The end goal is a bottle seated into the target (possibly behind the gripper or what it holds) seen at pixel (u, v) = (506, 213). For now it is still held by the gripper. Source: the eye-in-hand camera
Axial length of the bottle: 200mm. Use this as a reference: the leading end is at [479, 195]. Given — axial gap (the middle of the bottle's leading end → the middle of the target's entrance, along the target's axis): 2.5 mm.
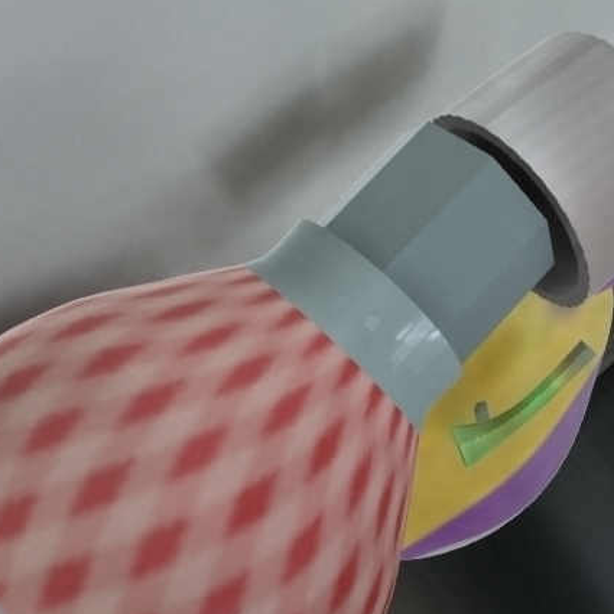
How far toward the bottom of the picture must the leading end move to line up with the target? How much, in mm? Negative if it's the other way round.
4

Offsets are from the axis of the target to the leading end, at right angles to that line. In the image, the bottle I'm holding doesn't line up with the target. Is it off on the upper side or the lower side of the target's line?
upper

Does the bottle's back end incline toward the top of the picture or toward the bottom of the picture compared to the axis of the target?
down

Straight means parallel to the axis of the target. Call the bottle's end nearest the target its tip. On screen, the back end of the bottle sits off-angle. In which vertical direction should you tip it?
Up

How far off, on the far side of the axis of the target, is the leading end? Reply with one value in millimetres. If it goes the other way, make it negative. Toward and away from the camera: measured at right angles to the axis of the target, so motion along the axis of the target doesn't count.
-3

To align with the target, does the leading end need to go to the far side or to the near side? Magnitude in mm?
far side, 3 mm

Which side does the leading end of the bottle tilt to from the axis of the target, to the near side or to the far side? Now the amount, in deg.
near side, 1 degree

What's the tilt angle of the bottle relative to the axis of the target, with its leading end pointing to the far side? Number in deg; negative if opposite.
-1

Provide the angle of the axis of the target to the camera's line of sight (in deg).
68 degrees

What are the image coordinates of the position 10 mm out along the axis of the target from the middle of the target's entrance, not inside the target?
[449, 257]

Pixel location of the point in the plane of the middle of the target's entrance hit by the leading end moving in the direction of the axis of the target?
[493, 184]

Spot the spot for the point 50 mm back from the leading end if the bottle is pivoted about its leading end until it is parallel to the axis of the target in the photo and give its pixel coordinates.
[164, 442]
